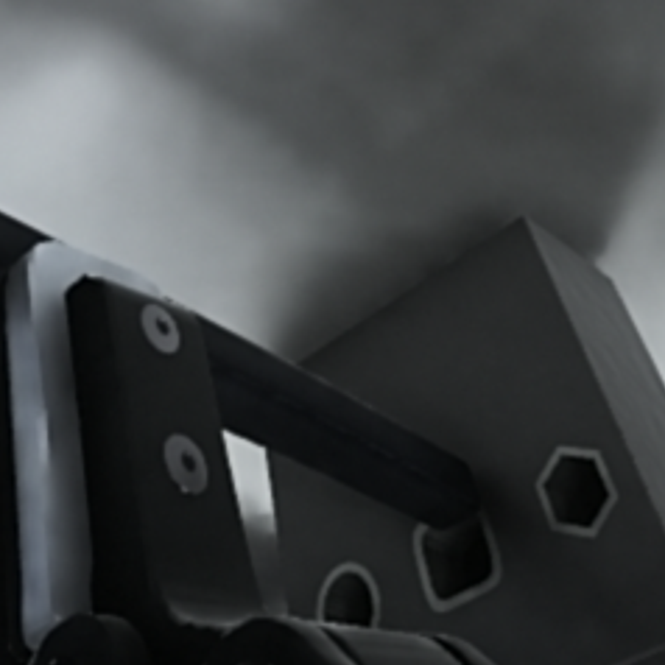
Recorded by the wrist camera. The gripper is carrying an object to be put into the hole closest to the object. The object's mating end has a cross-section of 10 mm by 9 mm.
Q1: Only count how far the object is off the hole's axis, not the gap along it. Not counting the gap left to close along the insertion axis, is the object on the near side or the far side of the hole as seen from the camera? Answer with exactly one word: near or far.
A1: far
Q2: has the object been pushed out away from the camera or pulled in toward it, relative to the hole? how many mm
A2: pushed out away from the camera, 2 mm
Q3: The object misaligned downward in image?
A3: No
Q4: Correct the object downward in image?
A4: Yes
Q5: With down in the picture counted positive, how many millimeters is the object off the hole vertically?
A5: -7 mm
